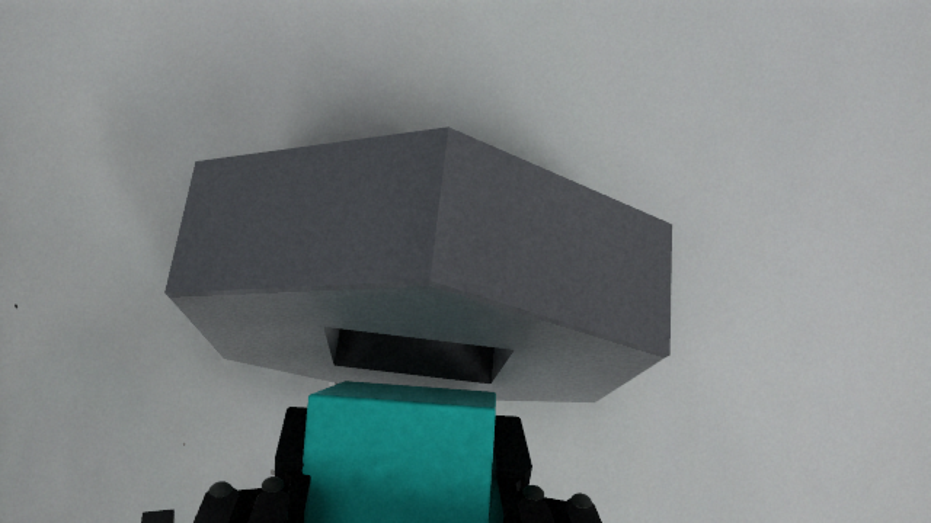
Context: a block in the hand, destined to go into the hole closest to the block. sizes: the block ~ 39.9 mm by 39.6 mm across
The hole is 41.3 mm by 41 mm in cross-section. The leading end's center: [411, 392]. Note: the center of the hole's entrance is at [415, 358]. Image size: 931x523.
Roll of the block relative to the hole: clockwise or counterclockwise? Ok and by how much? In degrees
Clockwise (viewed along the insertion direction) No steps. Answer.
7° counterclockwise

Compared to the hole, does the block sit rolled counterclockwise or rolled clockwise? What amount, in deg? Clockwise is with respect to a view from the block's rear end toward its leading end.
7° counterclockwise

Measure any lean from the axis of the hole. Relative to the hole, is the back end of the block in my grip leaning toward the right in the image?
Yes

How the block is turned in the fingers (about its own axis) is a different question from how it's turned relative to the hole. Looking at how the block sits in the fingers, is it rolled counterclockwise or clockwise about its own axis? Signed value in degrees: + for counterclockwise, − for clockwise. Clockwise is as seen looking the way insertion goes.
+9

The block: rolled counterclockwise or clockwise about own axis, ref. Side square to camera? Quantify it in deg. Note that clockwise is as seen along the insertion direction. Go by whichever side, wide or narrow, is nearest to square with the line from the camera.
6° counterclockwise

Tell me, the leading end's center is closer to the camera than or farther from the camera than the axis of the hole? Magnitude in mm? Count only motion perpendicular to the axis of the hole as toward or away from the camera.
0.0 mm

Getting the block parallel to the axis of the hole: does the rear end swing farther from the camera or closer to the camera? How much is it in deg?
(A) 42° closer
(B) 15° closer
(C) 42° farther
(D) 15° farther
B

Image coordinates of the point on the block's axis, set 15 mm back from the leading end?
[406, 457]

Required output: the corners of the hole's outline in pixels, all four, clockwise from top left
[323, 326], [514, 349], [490, 384], [334, 365]

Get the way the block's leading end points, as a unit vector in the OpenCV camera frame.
[0.07, -0.99, 0.07]

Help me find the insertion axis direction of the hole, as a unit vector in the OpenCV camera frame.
[0.10, -0.94, 0.33]

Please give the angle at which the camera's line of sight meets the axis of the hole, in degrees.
78

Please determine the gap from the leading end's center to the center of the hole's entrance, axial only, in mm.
8.2

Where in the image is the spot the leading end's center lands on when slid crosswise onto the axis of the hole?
[411, 392]

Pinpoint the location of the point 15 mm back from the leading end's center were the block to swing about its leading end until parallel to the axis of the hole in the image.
[403, 457]
